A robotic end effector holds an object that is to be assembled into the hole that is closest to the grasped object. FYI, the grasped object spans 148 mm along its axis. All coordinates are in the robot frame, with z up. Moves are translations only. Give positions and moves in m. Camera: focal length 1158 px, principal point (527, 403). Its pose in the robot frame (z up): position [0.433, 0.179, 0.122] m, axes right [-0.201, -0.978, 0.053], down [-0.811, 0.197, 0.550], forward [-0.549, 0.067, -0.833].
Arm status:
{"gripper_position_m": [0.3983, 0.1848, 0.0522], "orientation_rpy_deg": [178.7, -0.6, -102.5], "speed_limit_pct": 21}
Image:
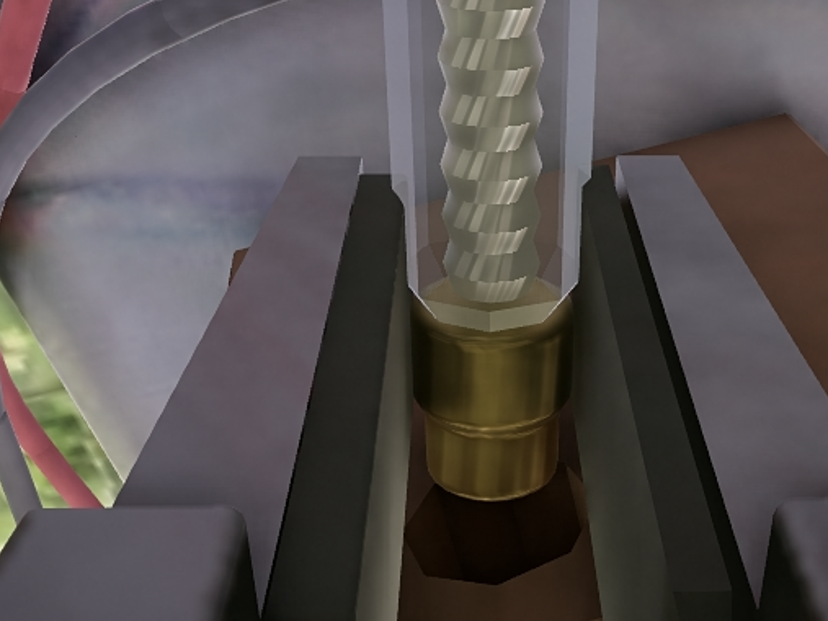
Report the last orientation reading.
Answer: [178.7, -0.6, -102.5]
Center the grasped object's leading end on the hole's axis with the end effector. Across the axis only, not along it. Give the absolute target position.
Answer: [0.3983, 0.1848, 0.0556]
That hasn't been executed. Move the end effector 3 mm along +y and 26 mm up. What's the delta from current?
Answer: [0.0000, 0.0030, 0.0260]
